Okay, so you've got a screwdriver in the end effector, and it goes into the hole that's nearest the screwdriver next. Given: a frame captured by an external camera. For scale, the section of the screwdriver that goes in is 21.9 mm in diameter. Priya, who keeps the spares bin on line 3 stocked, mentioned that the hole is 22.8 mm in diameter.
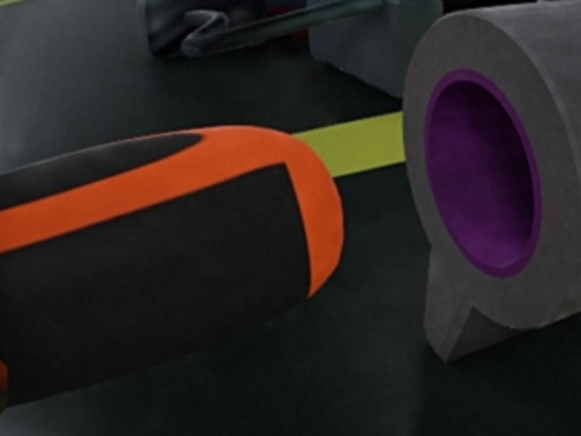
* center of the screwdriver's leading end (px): [340, 198]
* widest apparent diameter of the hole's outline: 192 px
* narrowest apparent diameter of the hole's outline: 96 px
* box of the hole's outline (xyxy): [429, 80, 534, 266]
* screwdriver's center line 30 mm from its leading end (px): [63, 274]
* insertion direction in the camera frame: [0.87, -0.26, 0.42]
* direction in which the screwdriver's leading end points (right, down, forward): [0.87, -0.26, 0.42]
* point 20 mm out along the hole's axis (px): [318, 216]
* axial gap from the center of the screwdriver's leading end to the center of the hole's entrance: 17 mm
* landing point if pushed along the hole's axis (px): [477, 163]
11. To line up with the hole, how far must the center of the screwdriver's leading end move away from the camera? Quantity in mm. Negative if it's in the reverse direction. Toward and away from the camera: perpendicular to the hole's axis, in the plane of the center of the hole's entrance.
1
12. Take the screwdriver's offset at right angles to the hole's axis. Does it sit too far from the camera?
No.
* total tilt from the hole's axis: 0°
